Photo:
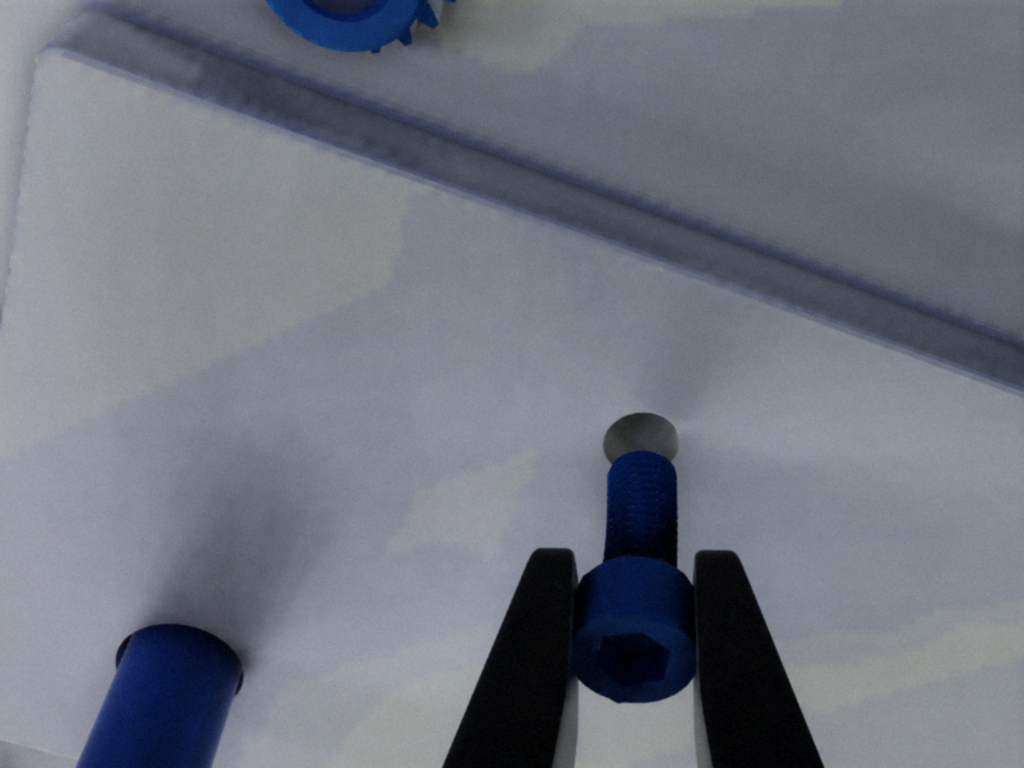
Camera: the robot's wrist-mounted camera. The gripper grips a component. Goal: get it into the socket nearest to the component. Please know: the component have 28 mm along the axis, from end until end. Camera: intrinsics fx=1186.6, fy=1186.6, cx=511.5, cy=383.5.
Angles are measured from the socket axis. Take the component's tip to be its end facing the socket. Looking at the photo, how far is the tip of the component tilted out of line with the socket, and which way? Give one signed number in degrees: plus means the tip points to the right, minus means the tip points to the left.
6°
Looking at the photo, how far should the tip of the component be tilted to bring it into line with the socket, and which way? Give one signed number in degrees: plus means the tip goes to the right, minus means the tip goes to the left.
-6°
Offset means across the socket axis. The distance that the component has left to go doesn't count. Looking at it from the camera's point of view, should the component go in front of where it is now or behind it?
behind
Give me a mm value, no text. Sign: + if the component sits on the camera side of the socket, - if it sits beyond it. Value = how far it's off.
1
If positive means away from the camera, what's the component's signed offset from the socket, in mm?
-1 mm
